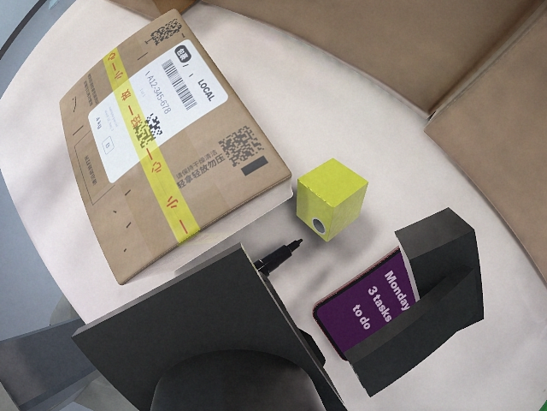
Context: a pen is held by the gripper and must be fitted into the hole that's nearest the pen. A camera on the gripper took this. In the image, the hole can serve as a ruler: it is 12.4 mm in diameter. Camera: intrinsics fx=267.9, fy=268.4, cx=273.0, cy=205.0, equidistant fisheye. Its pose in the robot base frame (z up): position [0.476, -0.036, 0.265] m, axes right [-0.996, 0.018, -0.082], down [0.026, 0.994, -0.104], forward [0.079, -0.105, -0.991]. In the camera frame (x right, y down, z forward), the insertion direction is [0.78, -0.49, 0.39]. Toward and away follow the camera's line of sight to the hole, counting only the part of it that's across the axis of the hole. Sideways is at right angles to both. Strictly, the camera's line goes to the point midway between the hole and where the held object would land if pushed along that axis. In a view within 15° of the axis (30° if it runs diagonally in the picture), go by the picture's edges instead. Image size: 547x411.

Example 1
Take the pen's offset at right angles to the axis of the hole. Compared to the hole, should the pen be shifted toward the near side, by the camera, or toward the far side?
Toward the near side, 4 mm.
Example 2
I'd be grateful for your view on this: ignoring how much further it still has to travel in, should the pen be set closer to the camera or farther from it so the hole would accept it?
closer
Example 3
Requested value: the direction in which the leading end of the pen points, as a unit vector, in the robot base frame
[-0.76, -0.52, -0.39]
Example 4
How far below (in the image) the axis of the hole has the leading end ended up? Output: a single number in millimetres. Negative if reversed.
1
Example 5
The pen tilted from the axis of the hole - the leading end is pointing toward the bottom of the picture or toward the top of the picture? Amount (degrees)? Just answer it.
up, 1 deg
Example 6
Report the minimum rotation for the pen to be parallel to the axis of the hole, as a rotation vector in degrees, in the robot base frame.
[0, 0, -1]
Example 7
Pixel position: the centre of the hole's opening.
(318, 226)
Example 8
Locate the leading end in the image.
(302, 239)
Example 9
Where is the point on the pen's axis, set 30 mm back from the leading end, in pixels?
(271, 262)
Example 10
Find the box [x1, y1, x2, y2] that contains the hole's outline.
[312, 218, 324, 233]
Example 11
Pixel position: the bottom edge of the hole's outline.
(323, 232)
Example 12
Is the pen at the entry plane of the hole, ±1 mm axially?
no
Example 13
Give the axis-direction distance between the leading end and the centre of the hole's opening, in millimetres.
15 mm
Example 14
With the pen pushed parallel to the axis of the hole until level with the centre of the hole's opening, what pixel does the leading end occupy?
(317, 228)
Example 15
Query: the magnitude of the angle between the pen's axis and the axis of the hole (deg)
1 deg
